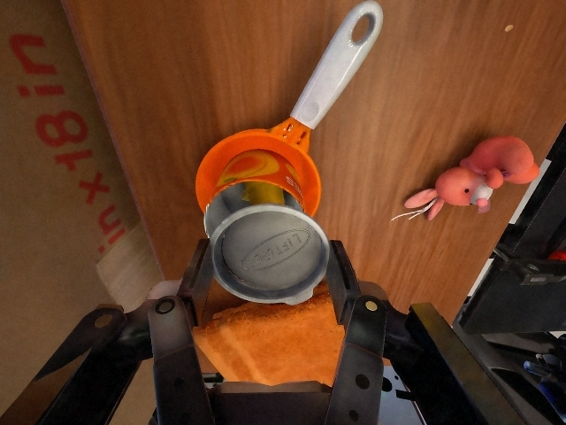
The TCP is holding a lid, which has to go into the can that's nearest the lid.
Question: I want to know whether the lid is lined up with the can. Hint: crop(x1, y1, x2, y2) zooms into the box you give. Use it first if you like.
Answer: crop(150, 130, 380, 360)
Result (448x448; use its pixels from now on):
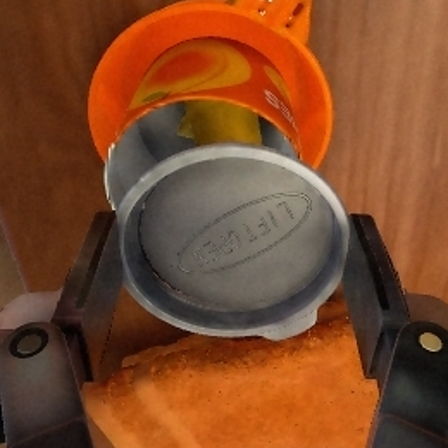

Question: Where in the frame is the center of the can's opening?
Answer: (206, 187)

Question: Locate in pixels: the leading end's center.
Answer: (233, 232)

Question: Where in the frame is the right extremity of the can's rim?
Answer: (302, 193)

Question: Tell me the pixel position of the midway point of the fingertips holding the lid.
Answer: (234, 229)

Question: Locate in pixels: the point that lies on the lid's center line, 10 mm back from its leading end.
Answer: (233, 254)

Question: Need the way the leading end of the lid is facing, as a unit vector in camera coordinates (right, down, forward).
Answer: [-0.04, -0.47, 0.88]

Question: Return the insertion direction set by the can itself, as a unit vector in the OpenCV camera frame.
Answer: [-0.03, -0.53, 0.85]

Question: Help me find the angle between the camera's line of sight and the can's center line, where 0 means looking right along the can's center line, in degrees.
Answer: 35.4°

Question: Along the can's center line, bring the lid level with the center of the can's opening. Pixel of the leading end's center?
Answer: (234, 196)

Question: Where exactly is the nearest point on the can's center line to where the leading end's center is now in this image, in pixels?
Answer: (202, 223)

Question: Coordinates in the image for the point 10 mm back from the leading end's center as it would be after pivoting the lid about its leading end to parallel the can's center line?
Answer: (233, 256)

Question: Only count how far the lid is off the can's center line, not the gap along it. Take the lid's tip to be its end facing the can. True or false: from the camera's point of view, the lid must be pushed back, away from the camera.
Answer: False

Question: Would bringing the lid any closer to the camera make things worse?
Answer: No

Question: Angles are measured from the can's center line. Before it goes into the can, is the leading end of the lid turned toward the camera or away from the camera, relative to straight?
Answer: away
